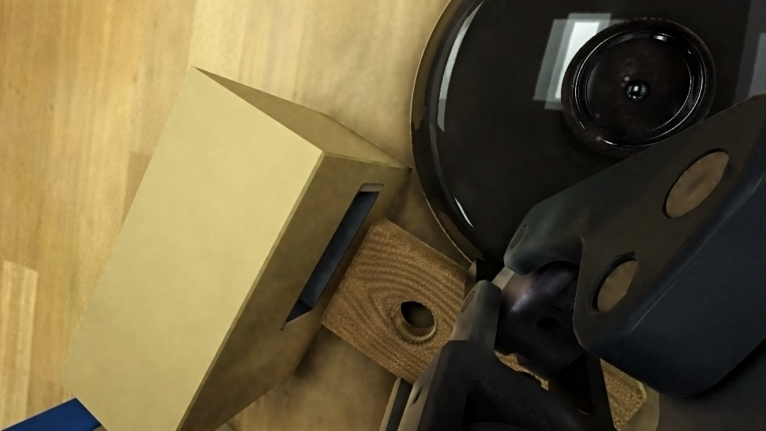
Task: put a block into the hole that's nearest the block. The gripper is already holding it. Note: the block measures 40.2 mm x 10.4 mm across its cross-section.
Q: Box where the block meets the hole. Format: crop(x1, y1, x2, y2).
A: crop(190, 110, 470, 390)
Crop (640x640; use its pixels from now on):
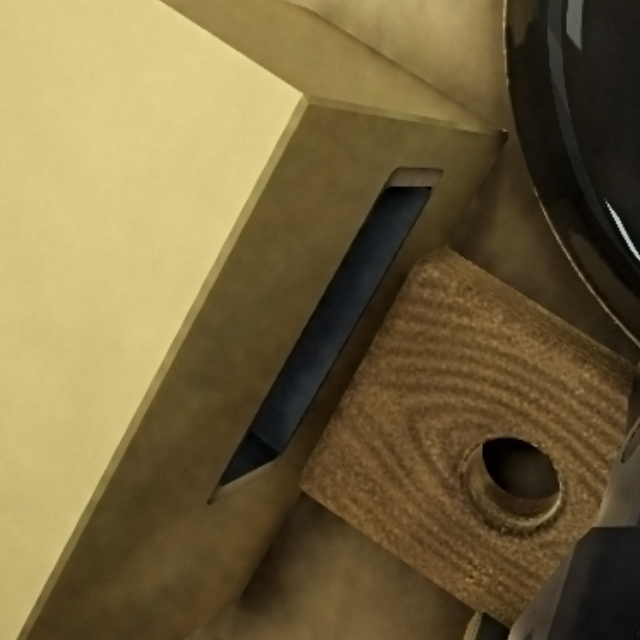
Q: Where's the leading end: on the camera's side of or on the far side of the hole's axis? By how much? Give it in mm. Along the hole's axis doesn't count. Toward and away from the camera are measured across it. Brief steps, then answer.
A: Leading end at [365, 365], hole at [327, 335]
Gap along the axis ≈ 3.8 mm
Pushed straight in, it lands at [345, 350]
Its miss has a component of 23.4 px away from the camera
Scale that way ≈ 2.08 px/mm
Offset = 23.4 / 2.08 = 11.2 mm
Answer: Far side, 11.2 mm
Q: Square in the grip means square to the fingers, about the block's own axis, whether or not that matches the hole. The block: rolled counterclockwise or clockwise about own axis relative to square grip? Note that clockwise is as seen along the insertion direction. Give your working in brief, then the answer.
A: Across its leading end, its midline runs from [307, 472] to [429, 249]
Square in the fingers, that would run from [303, 476] to [432, 246]
So it's rolled about 5° counterclockwise
Answer: Counterclockwise
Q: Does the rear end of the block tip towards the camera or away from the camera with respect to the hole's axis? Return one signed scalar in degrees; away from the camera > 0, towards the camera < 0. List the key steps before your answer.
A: If it were straight, the block would be seen about 75° from end-on
It's seen about 81° from end-on
Its rear end leans 81 - 75 = 6° away from the camera, so its leading end points towards the camera
Answer: 6
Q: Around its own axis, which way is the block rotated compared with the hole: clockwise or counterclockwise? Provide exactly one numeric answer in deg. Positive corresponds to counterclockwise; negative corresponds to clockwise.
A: 6
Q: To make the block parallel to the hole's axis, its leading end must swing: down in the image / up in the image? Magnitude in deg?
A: Up, 3°
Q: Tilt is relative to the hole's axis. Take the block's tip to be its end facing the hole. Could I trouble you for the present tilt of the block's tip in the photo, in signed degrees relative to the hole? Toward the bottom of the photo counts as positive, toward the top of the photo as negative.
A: +3°
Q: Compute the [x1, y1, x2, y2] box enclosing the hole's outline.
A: [217, 186, 433, 489]
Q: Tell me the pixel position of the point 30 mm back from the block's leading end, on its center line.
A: [545, 484]
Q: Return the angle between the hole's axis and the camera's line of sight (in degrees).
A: 73°
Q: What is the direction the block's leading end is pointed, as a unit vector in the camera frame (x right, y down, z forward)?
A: [-0.84, -0.52, 0.17]
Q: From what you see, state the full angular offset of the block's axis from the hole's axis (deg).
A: 6°
